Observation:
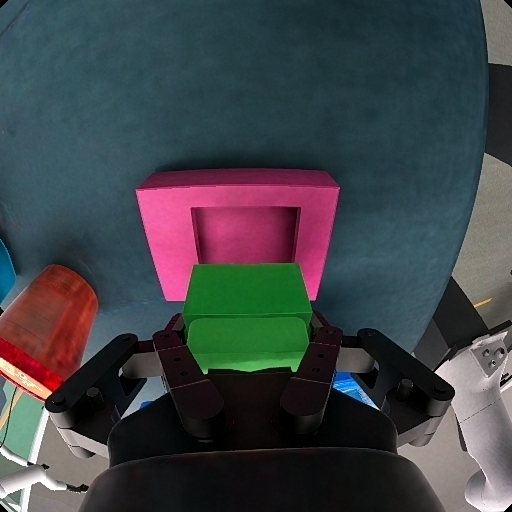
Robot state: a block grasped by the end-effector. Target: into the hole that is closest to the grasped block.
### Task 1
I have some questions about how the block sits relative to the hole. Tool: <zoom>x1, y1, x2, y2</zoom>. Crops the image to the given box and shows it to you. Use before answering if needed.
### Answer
<zoom>80, 100, 370, 390</zoom>
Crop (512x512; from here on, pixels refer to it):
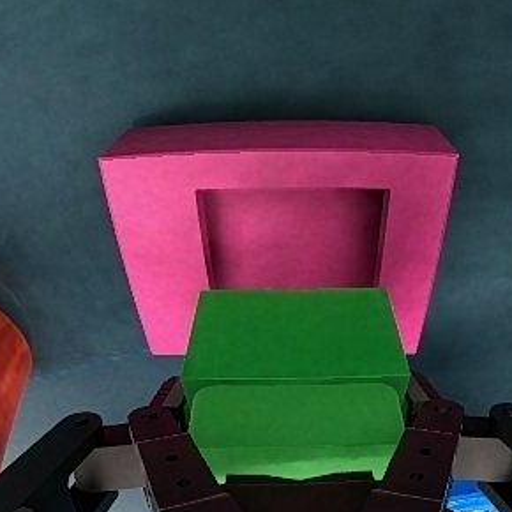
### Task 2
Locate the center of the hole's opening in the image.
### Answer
[293, 267]
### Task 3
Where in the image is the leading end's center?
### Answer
[294, 353]
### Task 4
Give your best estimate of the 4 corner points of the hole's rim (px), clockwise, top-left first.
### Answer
[194, 189], [390, 188], [372, 330], [216, 330]
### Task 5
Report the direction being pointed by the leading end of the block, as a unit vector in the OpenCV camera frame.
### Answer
[-0.04, -0.61, 0.79]
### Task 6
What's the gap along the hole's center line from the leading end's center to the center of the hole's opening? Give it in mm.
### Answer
24.0 mm
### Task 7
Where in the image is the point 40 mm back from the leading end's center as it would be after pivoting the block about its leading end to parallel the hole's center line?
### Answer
[294, 446]
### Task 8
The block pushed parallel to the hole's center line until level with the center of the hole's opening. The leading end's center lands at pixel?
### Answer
[294, 310]
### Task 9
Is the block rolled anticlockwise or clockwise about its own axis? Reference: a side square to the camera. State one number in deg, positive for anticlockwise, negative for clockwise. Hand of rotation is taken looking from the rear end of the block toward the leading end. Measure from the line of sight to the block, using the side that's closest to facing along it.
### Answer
0
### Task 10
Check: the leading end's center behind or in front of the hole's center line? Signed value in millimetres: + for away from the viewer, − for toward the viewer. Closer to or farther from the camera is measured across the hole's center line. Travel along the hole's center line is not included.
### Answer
21.7
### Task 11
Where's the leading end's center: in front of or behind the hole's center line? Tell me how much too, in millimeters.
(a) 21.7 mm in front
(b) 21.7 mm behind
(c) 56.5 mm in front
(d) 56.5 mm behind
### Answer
b
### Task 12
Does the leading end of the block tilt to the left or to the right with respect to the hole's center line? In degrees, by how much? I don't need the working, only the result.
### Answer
Left, 1 deg
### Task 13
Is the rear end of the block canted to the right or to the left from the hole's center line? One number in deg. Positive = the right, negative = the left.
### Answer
1
